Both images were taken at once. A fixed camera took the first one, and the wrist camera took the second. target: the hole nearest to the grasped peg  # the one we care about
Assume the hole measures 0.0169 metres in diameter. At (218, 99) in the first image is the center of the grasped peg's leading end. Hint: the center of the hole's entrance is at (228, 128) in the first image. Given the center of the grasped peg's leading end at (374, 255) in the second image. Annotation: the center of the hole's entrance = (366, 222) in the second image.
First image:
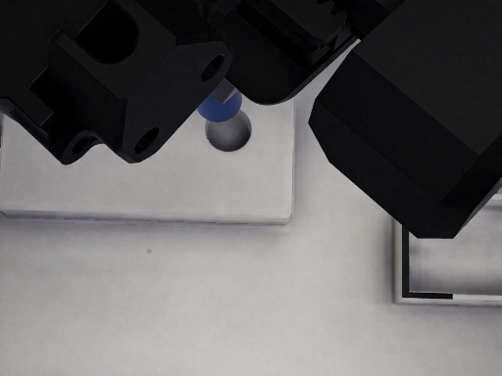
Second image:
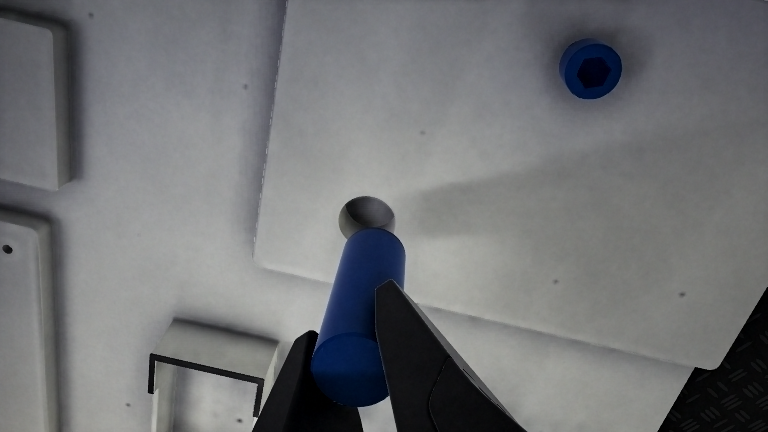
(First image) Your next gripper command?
Swing the grasped peg's back end 5 degrees right, pivoting on its leading end. Move the grasped peg 3 mm right and 4 mm to the near side. Then slide it straight in.
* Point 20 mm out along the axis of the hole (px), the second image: (358, 256)
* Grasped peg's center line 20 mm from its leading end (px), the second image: (367, 293)
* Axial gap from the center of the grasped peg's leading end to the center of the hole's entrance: 24 mm
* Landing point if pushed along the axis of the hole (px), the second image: (382, 216)
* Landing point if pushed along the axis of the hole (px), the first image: (219, 118)

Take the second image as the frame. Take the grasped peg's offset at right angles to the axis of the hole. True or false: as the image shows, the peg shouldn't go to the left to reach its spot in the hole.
False
